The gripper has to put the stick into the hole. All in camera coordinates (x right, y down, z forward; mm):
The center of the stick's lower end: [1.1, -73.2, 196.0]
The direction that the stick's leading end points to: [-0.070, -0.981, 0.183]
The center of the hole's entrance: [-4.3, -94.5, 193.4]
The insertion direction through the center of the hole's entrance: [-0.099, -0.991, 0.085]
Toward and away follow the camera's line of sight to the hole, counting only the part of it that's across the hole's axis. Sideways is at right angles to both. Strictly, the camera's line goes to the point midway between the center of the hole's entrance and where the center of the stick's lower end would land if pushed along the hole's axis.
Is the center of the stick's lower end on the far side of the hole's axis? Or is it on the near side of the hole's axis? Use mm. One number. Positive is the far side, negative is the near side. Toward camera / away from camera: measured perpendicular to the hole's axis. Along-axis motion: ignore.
4.6
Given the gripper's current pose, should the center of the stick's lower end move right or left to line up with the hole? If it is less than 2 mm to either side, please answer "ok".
Left
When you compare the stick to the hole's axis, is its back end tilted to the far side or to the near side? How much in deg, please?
Near side, 5.7°
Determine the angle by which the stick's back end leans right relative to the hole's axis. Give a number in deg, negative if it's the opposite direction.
-1.4
